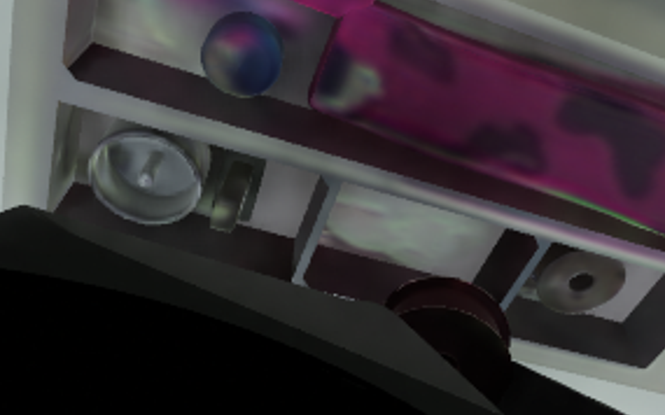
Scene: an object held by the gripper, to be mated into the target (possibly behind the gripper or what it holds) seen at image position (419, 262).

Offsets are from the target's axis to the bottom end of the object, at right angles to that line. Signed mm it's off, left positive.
-2.0 mm

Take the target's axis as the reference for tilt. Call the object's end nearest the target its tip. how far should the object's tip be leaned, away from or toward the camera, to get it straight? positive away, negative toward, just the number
-14°

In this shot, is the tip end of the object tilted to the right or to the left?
It's tilted to the right.

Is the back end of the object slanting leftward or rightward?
It slants leftward.

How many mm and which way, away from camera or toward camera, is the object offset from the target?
13.4 mm toward the camera.

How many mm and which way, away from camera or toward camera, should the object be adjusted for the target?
13.4 mm away from the camera.

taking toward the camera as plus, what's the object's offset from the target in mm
+13.4 mm
